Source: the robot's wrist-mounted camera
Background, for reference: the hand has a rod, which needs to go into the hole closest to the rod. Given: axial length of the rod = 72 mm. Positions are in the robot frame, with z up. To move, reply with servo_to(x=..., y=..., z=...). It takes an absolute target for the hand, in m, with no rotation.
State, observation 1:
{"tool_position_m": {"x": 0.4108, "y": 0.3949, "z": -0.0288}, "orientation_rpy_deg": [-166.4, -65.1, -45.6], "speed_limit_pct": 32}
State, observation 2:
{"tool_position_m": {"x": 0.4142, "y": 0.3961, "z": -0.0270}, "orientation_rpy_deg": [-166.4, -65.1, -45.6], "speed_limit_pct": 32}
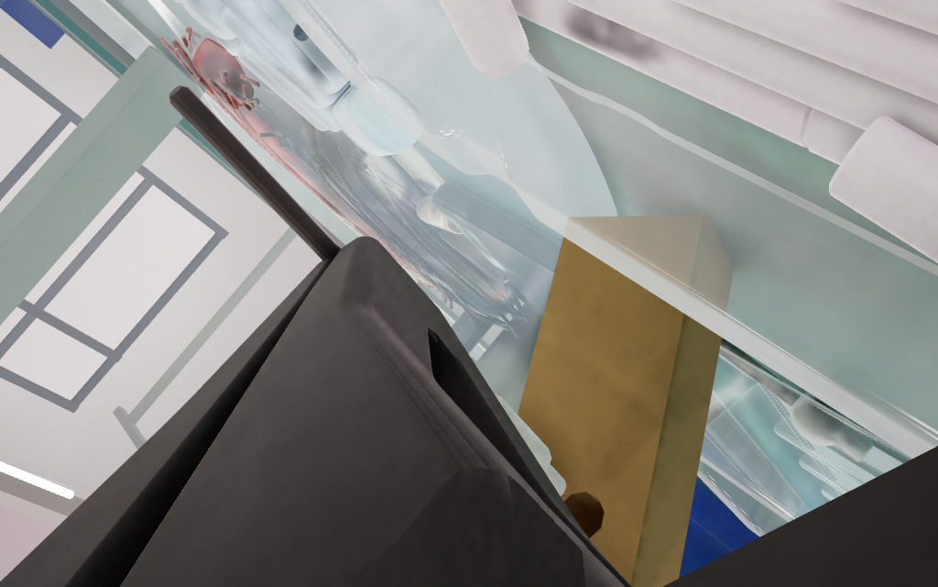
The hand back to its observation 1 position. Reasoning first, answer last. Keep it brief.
Now at {"x": 0.4142, "y": 0.3961, "z": -0.0270}
Move by {"x": -0.0034, "y": -0.0012, "z": -0.0018}
x: 0.4142 - 0.0034 = 0.4108
y: 0.3961 - 0.0012 = 0.3949
z: -0.0270 - 0.0018 = -0.0288
=> servo_to(x=0.4108, y=0.3949, z=-0.0288)
